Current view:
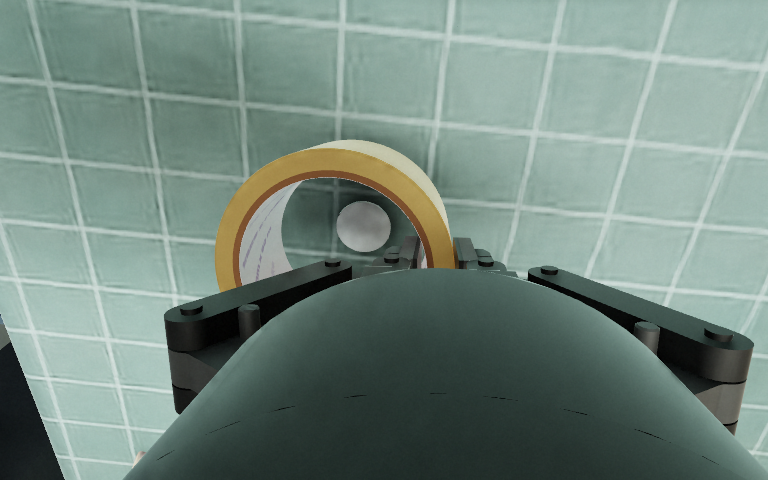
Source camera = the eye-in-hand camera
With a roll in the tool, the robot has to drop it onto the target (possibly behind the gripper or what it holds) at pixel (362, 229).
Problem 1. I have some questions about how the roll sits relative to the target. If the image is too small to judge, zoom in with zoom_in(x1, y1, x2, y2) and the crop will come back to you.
zoom_in(170, 60, 470, 360)
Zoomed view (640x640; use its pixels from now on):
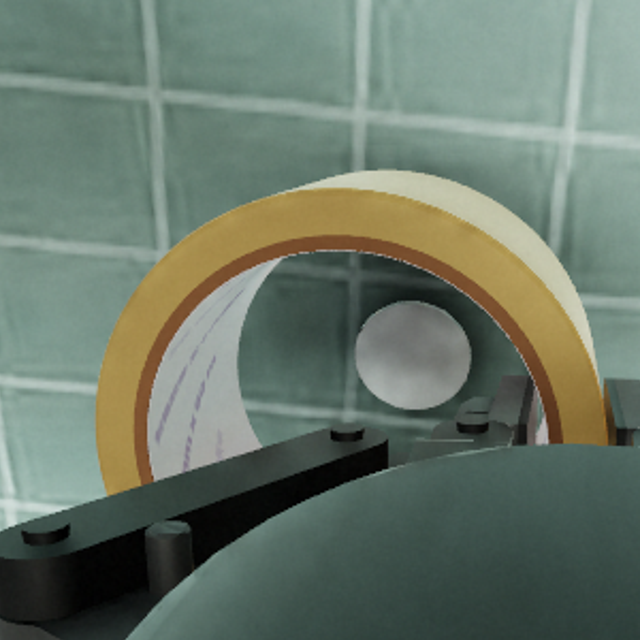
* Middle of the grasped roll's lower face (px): [391, 376]
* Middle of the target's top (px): [411, 362]
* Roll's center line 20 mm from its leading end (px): [376, 400]
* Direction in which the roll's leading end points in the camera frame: [0.09, -0.27, 0.96]
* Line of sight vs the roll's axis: 18 degrees
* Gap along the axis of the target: 11.5 mm
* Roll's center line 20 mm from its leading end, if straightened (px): [380, 415]
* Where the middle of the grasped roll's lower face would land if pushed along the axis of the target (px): [396, 355]

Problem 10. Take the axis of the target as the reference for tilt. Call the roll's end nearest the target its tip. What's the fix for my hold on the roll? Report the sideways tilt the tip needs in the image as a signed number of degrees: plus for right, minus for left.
-4°

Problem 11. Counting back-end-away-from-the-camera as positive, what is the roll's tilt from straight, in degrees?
-10 degrees

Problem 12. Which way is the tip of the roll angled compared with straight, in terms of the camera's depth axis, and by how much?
Away from the camera, 10°

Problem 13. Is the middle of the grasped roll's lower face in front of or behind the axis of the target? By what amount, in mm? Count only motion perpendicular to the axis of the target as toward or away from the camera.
0.6 mm in front
